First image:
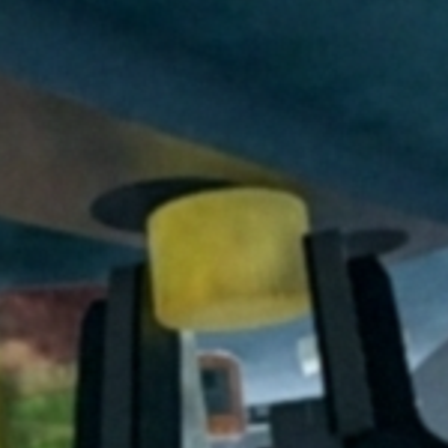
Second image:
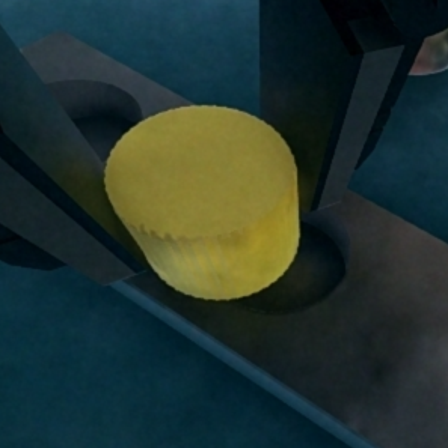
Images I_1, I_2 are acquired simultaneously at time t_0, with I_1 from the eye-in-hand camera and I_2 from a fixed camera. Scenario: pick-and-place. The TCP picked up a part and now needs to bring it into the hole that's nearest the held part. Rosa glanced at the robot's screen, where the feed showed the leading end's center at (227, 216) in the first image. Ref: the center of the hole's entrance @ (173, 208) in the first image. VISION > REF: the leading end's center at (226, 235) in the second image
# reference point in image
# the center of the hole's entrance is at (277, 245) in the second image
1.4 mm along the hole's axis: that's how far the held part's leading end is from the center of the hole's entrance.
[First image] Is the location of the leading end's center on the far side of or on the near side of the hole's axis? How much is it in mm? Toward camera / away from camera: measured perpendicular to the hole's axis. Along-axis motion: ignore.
3.3 mm to the far side
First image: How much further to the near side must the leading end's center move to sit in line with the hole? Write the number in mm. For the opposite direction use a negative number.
3.3
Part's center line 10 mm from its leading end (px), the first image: (232, 266)
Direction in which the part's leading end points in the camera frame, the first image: [-0.11, -0.85, 0.52]
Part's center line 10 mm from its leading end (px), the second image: (215, 203)
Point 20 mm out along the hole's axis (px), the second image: (269, 176)
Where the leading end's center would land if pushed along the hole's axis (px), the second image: (227, 239)
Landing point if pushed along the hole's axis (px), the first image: (226, 210)
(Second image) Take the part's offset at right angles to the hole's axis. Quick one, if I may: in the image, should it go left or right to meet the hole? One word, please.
right
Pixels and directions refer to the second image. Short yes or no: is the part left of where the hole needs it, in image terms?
Yes
